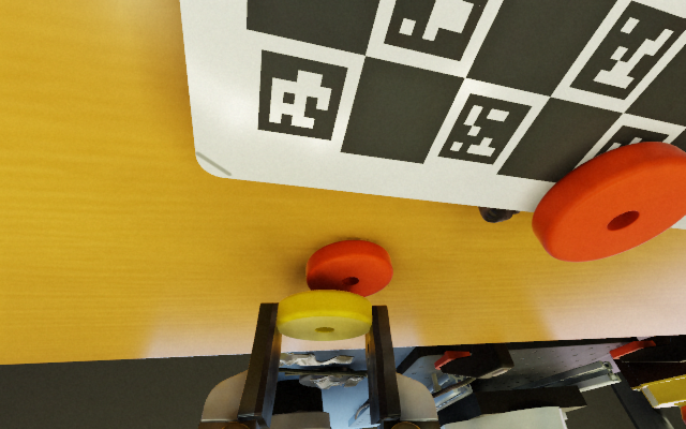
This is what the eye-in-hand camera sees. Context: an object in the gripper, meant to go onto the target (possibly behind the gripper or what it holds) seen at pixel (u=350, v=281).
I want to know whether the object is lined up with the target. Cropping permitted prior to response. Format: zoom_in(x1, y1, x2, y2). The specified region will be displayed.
zoom_in(220, 149, 500, 429)
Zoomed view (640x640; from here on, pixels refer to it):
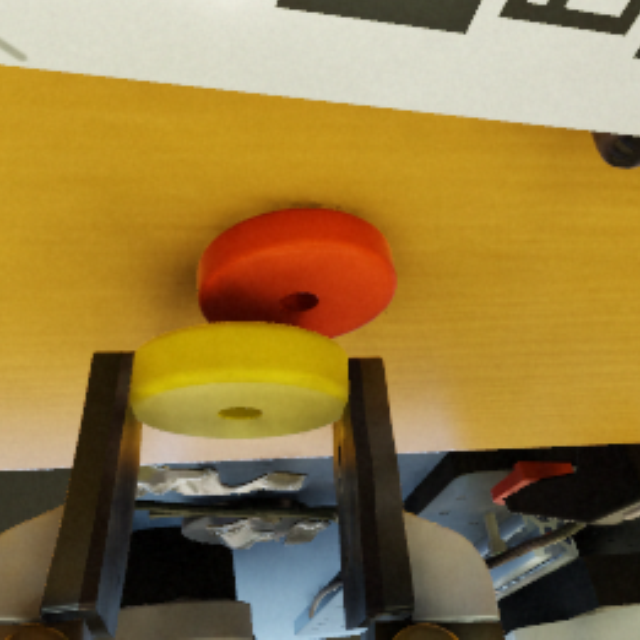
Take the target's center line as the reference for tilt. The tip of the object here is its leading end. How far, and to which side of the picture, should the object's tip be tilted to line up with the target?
4° to the left
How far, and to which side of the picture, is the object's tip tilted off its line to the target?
4° to the right
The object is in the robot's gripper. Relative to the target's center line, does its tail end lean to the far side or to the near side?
Far side
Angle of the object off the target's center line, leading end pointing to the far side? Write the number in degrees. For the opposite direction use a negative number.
-6
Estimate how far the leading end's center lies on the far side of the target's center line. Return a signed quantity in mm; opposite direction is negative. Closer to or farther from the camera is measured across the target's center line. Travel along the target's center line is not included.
-3
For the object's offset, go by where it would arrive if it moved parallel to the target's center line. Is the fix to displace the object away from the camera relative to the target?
Yes
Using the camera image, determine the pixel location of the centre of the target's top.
(299, 302)
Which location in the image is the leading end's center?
(240, 359)
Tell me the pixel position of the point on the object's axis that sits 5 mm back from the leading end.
(240, 388)
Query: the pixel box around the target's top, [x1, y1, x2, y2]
[199, 246, 396, 347]
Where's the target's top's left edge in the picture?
(199, 312)
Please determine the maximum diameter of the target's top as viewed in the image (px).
198
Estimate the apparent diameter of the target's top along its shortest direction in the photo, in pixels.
99
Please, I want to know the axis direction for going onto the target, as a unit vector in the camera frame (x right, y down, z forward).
[-0.09, -0.75, 0.66]
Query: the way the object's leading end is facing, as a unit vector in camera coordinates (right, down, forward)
[-0.02, -0.82, 0.58]
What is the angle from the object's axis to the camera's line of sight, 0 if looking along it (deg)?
71
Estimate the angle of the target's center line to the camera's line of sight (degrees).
61
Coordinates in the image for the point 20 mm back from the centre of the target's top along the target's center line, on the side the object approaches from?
(311, 407)
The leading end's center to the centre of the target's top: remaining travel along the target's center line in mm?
11 mm
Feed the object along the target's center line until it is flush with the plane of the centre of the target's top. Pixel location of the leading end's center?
(237, 301)
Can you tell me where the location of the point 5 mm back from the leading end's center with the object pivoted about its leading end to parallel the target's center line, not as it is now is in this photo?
(242, 387)
